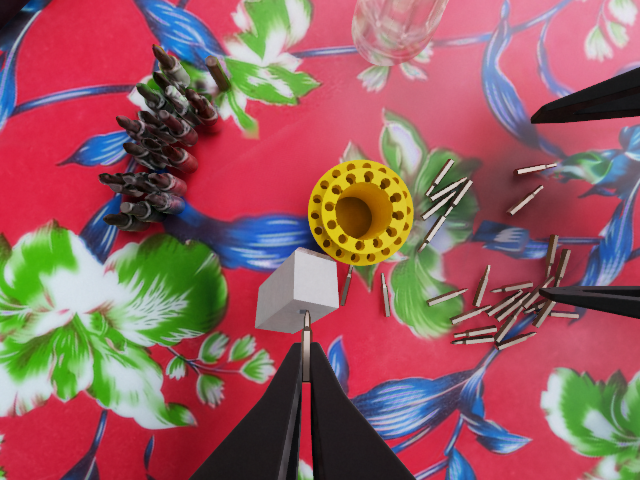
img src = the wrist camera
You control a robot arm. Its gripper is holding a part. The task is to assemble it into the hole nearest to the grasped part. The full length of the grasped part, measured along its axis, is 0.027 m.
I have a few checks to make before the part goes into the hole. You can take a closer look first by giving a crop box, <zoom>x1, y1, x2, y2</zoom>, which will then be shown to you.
<zoom>250, 270, 380, 400</zoom>
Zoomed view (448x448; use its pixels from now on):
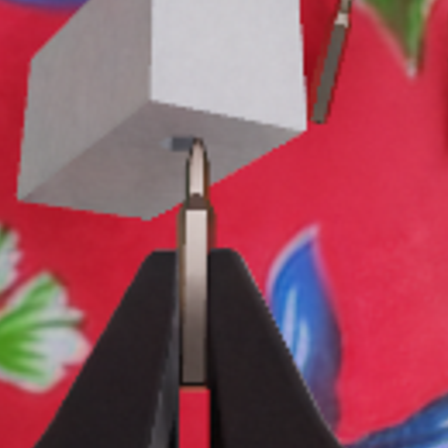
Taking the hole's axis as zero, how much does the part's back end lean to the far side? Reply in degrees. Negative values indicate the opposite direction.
1.1
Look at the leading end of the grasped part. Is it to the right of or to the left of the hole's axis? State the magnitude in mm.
2 mm right
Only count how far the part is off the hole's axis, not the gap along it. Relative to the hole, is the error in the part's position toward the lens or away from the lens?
Toward the lens
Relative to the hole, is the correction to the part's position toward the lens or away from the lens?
Away from the lens
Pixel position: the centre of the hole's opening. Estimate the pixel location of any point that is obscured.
(181, 143)
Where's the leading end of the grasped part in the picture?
(197, 139)
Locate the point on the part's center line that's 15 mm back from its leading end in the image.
(195, 269)
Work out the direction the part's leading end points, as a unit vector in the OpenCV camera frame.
[-0.01, -0.84, 0.55]
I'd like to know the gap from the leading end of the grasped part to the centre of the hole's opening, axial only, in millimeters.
1
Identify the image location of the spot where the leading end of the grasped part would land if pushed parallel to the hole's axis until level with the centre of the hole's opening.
(197, 131)
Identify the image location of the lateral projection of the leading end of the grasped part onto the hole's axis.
(181, 150)
